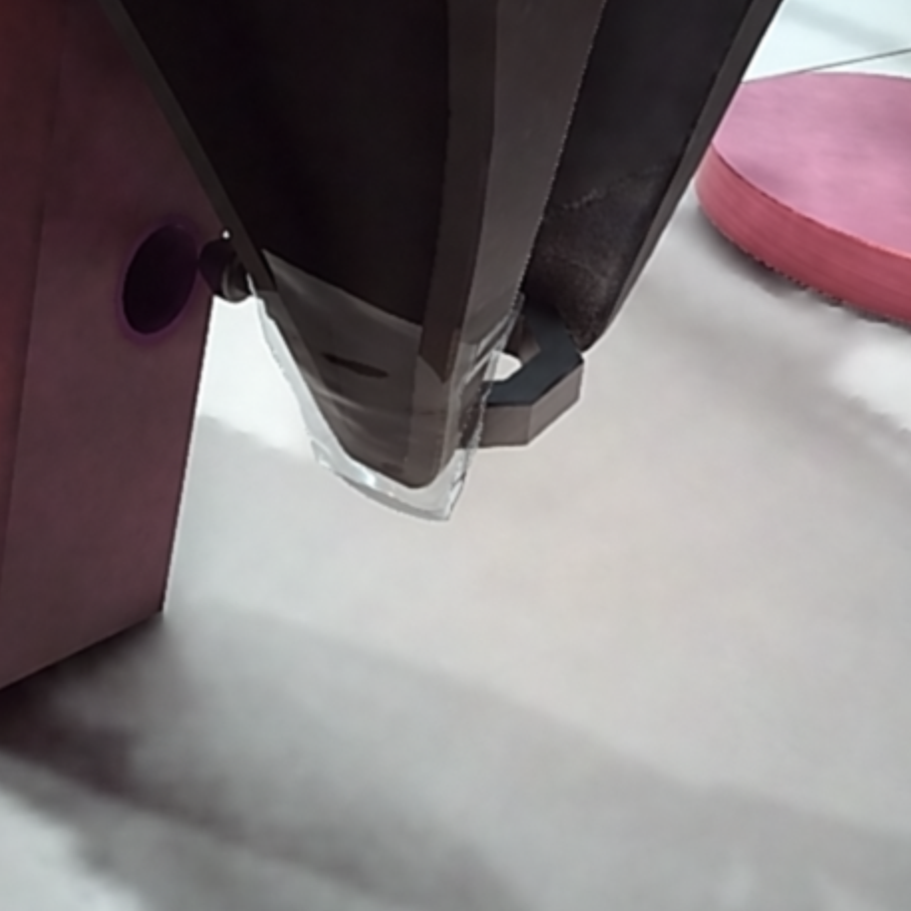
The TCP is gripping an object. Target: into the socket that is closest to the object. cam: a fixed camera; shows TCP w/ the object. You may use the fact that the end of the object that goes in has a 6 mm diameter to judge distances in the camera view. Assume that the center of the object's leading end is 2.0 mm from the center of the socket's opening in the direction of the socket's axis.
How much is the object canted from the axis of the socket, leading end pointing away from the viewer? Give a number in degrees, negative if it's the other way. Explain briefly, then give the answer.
Leading end at (207, 256)
30 mm back along its center line: (489, 375)
If it were straight, that would be at (492, 372)
The difference has a component of 1.7 px toward the viewer
At about 4.68 px/mm, that's 1.7 / 4.68 = 0.4 mm
Its back end leans asin(0.4 / 30) = 1° that way, so its leading end points away from the viewer
Final answer: 1

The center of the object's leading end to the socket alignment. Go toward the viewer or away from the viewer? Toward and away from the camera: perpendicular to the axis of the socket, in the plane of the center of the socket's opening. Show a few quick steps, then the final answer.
Leading end at (207, 256), socket at (161, 279)
Gap along the axis ≈ 2.0 mm
Pushed straight in, it lands at (190, 249)
Its miss has a component of 16.1 px away from the viewer
Scale that way ≈ 6.5 px/mm
Offset = 16.1 / 6.5 = 2.5 mm
Final answer: toward

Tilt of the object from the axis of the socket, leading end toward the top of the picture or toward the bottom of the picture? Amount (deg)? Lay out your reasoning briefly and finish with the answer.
Leading end at (207, 256)
30 mm back along its center line: (489, 375)
If it were straight, that would be at (492, 372)
The difference has a component of 3.4 px toward the bottom of the picture
At about 11.95 px/mm, that's 3.4 / 11.95 = 0.3 mm
Its back end leans asin(0.3 / 30) = 1° that way, so its leading end points toward the top of the picture
Final answer: up, 1°
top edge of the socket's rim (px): (181, 226)
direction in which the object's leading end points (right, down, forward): [-0.86, -0.39, 0.33]
